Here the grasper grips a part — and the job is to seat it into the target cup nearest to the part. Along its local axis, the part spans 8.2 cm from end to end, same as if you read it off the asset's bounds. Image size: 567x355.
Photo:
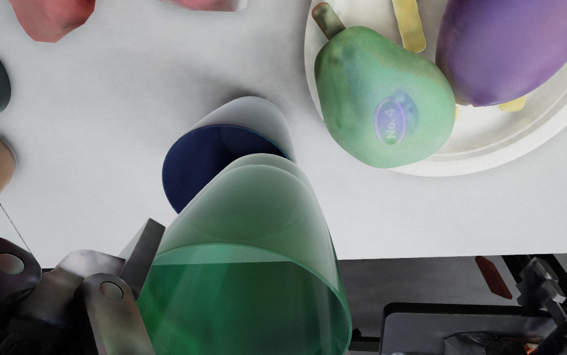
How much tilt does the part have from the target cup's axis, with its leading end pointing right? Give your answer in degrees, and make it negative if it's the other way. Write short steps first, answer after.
Leading end at (264, 195)
50 mm back along its center line: (251, 264)
If it were straight, that would be at (248, 264)
The difference has a component of 3.0 px right
At about 2.44 px/mm, that's 3.0 / 2.44 = 1.2 mm
Its rear end leans asin(1.2 / 50) = 1° that way, so its leading end points left
So: -1
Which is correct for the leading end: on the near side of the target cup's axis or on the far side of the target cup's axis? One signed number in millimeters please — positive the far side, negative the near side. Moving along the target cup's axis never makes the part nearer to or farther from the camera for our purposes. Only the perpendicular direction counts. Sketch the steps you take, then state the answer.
Leading end at (264, 195), target cup at (230, 187)
Gap along the axis ≈ 14.1 mm
Pushed straight in, it lands at (268, 180)
Its miss has a component of 17.5 px to the near side
Scale that way ≈ 1.48 px/mm
Offset = 17.5 / 1.48 = 11.8 mm
So: -11.8
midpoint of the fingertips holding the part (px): (238, 290)
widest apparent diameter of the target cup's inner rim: 134 px
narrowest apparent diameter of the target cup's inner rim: 109 px
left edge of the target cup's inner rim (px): (165, 167)
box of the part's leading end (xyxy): [216, 152, 313, 233]
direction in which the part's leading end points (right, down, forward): [0.07, -0.53, 0.85]
